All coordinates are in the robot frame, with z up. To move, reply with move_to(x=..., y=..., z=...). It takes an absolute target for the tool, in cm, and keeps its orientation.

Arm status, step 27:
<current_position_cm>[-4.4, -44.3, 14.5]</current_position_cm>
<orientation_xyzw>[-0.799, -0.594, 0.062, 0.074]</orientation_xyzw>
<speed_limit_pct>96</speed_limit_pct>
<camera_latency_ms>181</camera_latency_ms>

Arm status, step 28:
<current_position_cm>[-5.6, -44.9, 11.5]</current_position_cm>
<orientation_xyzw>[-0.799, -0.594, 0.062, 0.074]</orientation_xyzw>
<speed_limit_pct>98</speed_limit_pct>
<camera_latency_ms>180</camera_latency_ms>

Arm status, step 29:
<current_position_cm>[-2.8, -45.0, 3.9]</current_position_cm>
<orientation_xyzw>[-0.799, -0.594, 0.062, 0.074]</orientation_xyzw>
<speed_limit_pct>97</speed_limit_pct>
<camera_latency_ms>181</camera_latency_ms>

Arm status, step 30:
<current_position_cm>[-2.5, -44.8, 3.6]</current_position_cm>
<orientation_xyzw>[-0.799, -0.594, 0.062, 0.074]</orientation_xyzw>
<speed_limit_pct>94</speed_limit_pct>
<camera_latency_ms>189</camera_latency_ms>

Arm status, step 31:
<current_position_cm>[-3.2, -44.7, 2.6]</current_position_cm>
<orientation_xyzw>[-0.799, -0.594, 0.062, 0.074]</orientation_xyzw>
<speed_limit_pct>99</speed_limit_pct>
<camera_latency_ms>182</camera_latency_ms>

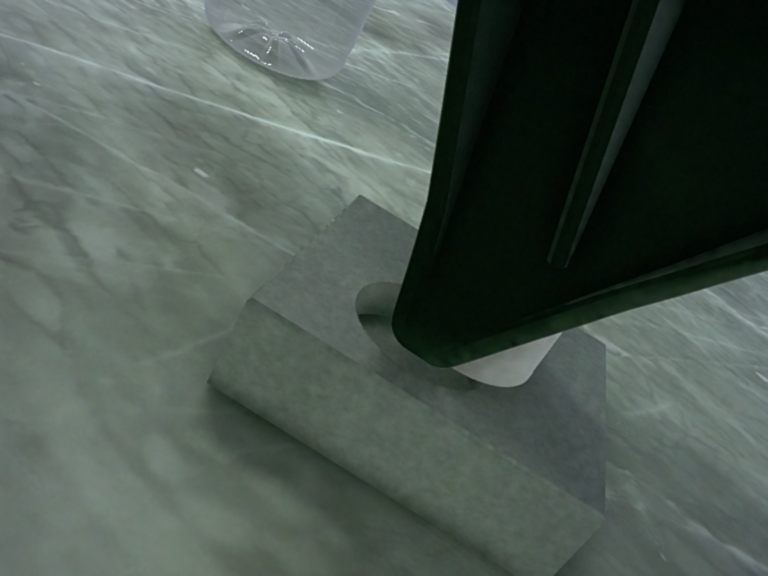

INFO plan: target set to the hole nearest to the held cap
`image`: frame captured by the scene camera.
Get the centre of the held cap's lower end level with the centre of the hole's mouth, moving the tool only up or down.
move_to(x=-3.2, y=-44.7, z=2.3)
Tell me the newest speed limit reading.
99%
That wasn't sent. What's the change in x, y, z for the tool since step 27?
[1.2, -0.4, -11.9]
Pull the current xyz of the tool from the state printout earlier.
[-3.2, -44.7, 2.6]
